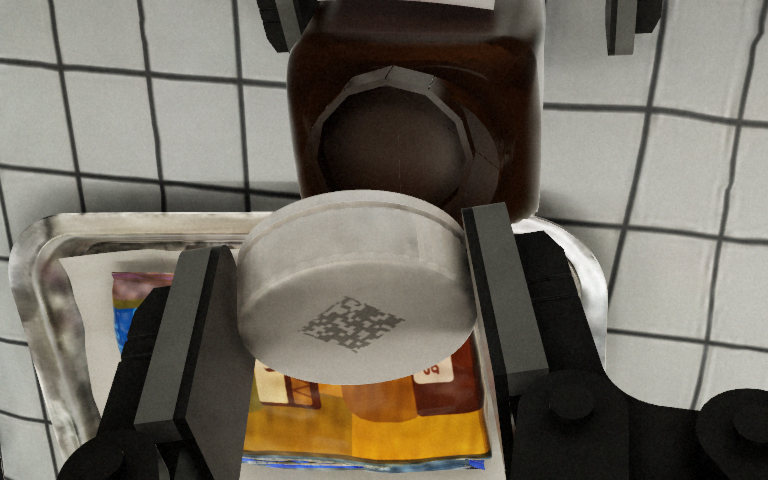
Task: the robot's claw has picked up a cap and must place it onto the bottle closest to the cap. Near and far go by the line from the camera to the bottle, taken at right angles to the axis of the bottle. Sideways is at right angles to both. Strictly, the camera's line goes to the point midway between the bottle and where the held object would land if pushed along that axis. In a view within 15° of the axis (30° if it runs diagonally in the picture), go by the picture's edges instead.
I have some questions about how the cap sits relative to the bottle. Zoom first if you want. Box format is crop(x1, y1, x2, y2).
crop(170, 0, 620, 450)
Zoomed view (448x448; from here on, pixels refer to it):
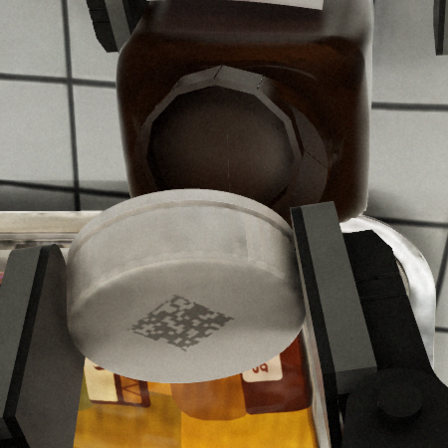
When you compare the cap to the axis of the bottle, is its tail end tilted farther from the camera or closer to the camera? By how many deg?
farther, 20 degrees
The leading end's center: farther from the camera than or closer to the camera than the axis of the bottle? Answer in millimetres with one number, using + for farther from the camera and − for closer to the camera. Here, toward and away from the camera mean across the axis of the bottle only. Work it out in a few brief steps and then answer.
Leading end at (183, 263), bottle at (219, 158)
Gap along the axis ≈ 35.0 mm
Pushed straight on, it lands at (219, 183)
Its miss has a component of 22.9 px farther from the camera
Scale that way ≈ 4.52 px/mm
Offset = 22.9 / 4.52 = 5.1 mm
So: +5.1
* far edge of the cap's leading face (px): (142, 322)
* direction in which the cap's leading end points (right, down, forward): [-0.08, -0.79, 0.61]
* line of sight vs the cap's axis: 54 degrees
